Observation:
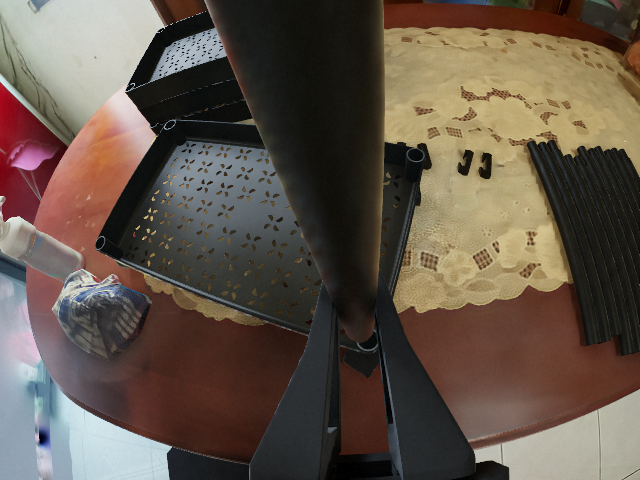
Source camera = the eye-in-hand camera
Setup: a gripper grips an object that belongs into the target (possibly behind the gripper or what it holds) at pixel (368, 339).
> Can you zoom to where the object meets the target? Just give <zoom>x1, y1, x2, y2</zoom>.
<zoom>310, 260, 410, 360</zoom>
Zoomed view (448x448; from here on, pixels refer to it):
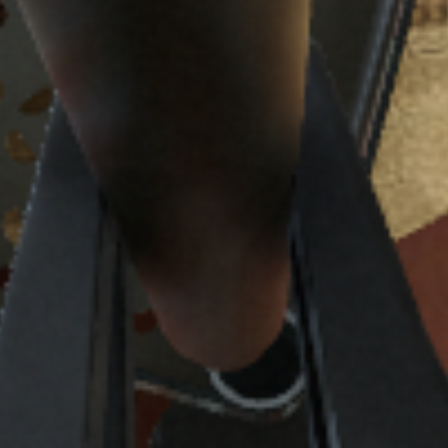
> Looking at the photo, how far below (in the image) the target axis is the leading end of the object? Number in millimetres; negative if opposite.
-1
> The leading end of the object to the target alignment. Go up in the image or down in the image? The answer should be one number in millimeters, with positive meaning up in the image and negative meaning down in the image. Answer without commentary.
-1
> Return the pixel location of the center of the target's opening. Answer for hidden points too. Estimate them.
(260,355)
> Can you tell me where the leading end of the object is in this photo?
(225,324)
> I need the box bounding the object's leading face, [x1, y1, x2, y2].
[177, 277, 273, 371]
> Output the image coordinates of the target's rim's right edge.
(304,353)
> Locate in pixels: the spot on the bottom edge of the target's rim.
(261,398)
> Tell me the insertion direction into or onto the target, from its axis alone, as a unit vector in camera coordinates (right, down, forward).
[0.15, 0.42, 0.89]
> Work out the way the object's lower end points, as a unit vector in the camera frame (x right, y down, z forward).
[0.14, 0.42, 0.89]
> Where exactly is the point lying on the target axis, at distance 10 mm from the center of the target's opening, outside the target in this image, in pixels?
(259,347)
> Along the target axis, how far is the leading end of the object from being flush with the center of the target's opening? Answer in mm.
Can't tell exactly when looking along the axis: roughly 15 to 40 mm. A side view would settle it.
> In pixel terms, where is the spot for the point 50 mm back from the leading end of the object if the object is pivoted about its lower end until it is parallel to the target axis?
(208,256)
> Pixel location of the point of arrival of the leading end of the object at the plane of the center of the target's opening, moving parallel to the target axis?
(232,351)
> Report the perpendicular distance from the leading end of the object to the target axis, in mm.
5 mm
